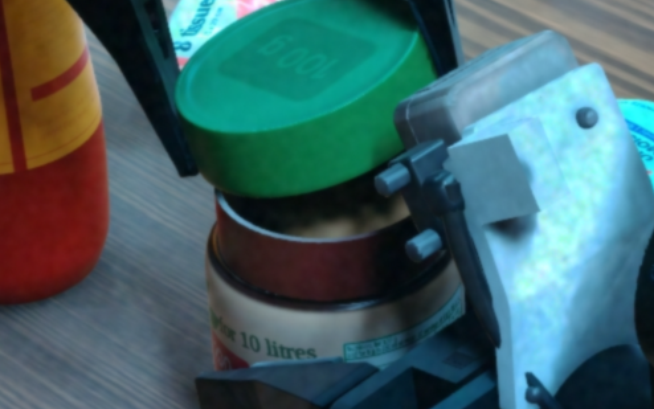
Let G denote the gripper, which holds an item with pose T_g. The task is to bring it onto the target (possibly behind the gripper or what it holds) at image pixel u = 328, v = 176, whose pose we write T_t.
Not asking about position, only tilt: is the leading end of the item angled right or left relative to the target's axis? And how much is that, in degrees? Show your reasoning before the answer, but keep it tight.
Leading end at [319, 120]
10 mm back along its center line: [307, 88]
If it were straight, that would be at [317, 86]
The difference has a component of 10.0 px left
At about 3.91 px/mm, that's 10.0 / 3.91 = 2.6 mm
Its top leans asin(2.6 / 10) = 15° that way, so its leading end points right
=> right, 15 deg
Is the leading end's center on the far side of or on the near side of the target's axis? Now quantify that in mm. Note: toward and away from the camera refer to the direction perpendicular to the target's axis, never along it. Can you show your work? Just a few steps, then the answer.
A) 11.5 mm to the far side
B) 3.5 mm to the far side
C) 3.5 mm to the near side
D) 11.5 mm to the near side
Leading end at [319, 120], target at [328, 176]
Gap along the axis ≈ 10.0 mm
Pushed straight on, it lands at [321, 153]
Its miss has a component of 23.8 px to the far side
Scale that way ≈ 2.07 px/mm
Offset = 23.8 / 2.07 = 11.5 mm
=> A
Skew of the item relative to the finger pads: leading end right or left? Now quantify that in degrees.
0 deg
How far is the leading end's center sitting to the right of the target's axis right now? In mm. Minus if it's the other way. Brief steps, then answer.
Leading end at [319, 120], target at [328, 176]
Gap along the axis ≈ 10.0 mm
Pushed straight on, it lands at [321, 153]
Its miss has a component of 5.5 px left
Scale that way ≈ 3.88 px/mm
Offset = 5.5 / 3.88 = 1.4 mm
=> -1.4
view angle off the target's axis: 58 deg
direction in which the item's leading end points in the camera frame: [0.31, 0.81, 0.50]
